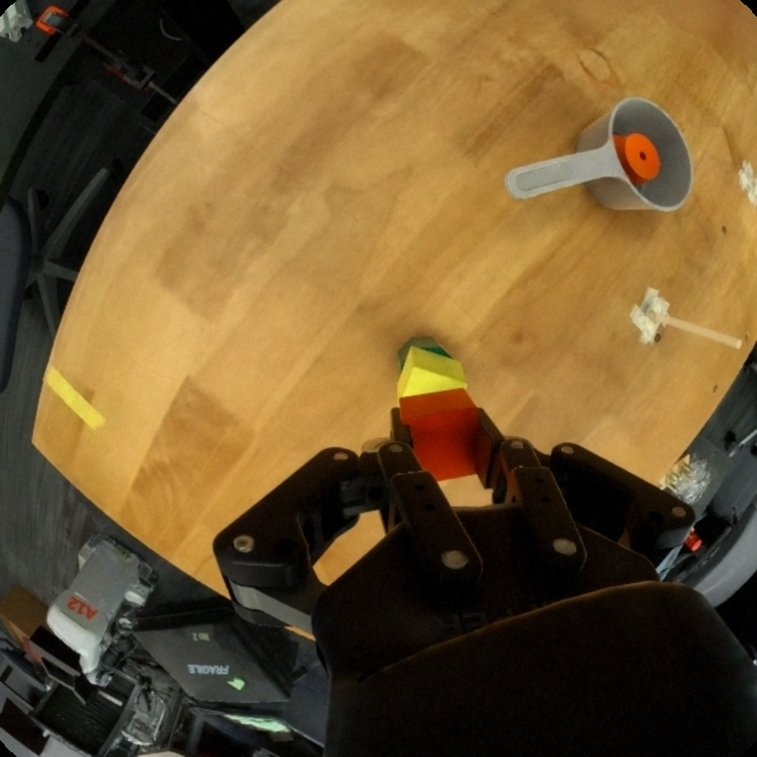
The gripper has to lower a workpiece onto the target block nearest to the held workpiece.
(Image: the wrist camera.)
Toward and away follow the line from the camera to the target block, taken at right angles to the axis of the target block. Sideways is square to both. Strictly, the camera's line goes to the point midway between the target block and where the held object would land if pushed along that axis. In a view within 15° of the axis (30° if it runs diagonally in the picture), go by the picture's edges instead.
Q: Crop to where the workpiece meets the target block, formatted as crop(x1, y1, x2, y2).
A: crop(360, 350, 500, 490)
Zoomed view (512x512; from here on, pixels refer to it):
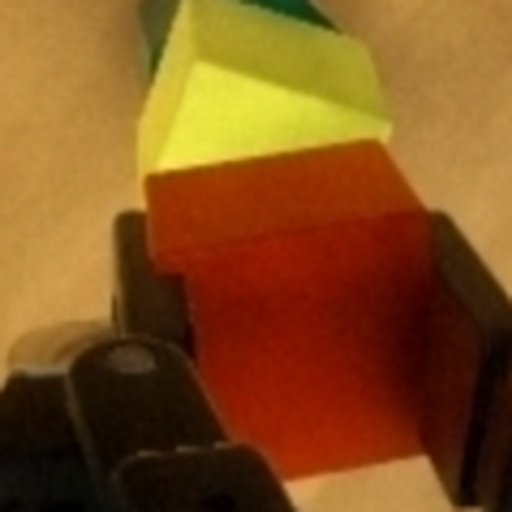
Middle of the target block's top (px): (266, 173)
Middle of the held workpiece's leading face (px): (275, 263)
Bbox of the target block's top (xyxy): [134, 57, 396, 280]
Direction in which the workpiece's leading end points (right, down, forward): [-0.02, -0.28, 0.96]
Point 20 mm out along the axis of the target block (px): (288, 222)
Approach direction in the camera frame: [-0.02, -0.30, 0.95]
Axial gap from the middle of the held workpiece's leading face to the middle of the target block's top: 32 mm
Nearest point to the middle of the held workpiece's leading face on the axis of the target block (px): (303, 254)
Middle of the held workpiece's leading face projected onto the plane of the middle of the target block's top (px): (242, 180)
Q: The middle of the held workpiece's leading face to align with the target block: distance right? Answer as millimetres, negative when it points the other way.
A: 4
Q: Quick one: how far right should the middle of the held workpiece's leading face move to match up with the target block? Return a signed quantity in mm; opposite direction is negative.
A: 4
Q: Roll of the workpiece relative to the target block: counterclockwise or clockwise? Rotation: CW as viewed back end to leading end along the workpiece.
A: Counterclockwise
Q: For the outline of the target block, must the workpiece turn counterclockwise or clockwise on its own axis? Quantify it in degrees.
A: Clockwise, 27°
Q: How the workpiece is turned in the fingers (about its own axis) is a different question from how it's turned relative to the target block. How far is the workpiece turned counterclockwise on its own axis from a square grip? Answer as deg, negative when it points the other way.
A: 9
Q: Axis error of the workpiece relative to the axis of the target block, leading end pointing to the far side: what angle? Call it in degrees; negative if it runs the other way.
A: 1
